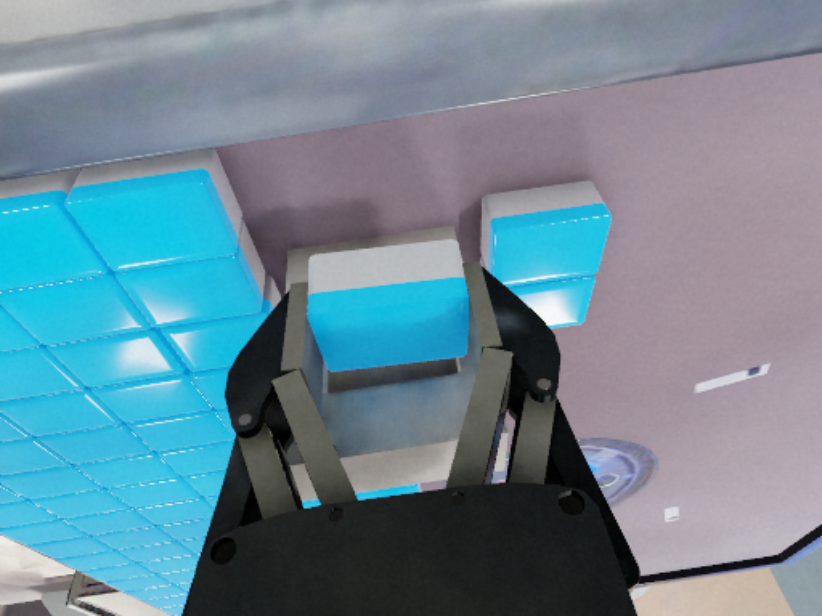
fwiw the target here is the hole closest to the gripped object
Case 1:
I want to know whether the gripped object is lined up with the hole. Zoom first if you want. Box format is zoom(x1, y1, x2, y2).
zoom(220, 210, 500, 490)
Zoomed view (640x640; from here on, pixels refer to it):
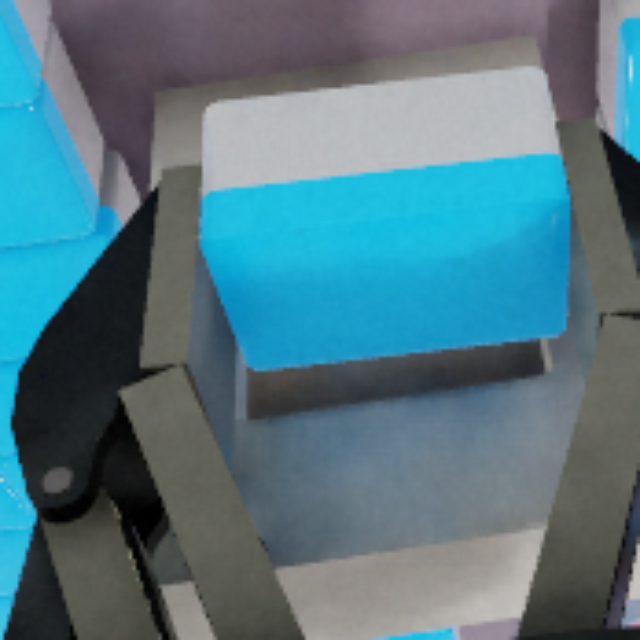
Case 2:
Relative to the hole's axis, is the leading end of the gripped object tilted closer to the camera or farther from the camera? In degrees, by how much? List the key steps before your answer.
Leading end at [401, 288]
30 mm back along its center line: [383, 174]
If it were straight, that would be at [378, 163]
The difference has a component of 11.5 px closer to the camera
At about 4.89 px/mm, that's 11.5 / 4.89 = 2.4 mm
Its rear end leans asin(2.4 / 30) = 5° that way, so its leading end points farther from the camera
So: Farther, 5°
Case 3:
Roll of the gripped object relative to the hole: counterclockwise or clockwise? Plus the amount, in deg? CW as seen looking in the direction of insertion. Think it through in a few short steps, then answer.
Across its leading end, its midline runs from [249, 305] to [553, 271]
Matched to the hole, that would run from [249, 309] to [552, 267]
So it's rolled about 2° clockwise
So: Clockwise, 2°
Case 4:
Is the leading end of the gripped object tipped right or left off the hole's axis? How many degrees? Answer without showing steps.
Left, 1°
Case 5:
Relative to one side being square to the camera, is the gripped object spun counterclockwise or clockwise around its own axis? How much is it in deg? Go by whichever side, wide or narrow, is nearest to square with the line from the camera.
Clockwise, 4°
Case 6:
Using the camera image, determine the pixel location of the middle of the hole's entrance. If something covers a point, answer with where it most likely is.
[385, 328]
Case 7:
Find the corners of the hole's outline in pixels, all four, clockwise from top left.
[231, 285], [525, 241], [554, 374], [231, 423]
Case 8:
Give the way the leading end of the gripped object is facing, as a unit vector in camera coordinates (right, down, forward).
[0.07, 0.60, 0.80]
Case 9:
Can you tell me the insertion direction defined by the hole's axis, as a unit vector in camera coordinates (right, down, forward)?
[0.09, 0.65, 0.75]
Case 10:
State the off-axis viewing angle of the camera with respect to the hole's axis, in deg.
37°
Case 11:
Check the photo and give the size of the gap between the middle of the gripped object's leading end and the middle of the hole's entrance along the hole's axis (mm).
8.4 mm
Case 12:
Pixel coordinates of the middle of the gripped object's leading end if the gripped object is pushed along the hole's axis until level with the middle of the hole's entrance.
[407, 318]
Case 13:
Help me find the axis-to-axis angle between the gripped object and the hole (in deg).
5°
